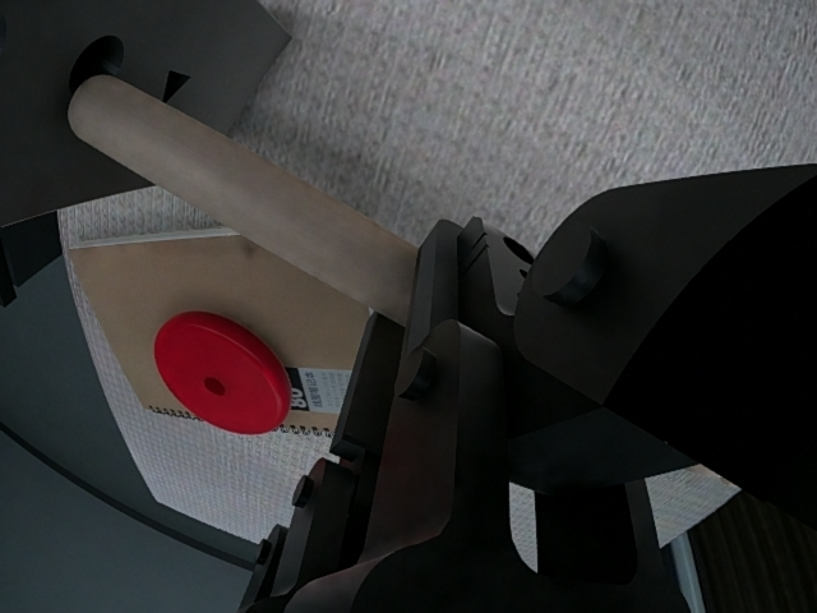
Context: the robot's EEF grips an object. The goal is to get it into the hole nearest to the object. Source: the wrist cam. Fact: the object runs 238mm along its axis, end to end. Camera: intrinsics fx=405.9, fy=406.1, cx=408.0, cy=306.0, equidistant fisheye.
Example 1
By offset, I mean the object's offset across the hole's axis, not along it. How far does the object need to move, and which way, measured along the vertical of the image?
7.2 mm toward the top

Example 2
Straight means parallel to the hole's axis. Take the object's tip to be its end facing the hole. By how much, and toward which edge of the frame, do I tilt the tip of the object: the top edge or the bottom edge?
6° toward the top edge

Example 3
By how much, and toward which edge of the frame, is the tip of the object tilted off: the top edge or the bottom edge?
6° toward the bottom edge

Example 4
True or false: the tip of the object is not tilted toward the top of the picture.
True

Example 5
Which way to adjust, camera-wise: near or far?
Near.

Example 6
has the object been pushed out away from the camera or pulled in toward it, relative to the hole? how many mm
pushed out away from the camera, 1.2 mm
